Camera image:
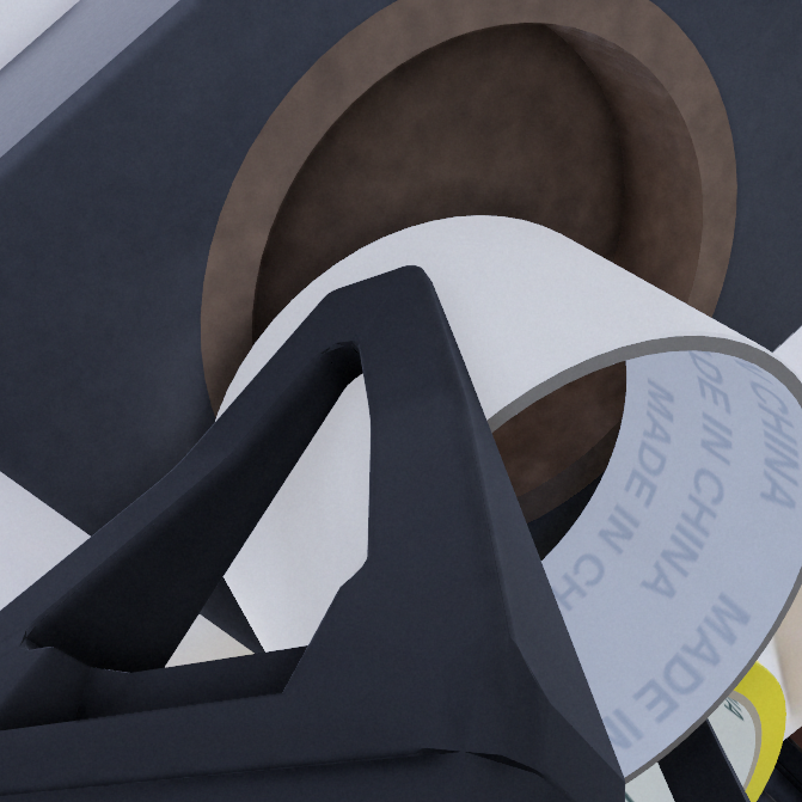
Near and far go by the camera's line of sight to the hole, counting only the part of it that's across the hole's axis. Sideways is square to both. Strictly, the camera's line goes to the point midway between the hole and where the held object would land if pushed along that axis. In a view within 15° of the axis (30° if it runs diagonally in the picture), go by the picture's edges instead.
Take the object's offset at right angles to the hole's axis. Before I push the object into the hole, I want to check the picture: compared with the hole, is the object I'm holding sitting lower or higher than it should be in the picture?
lower
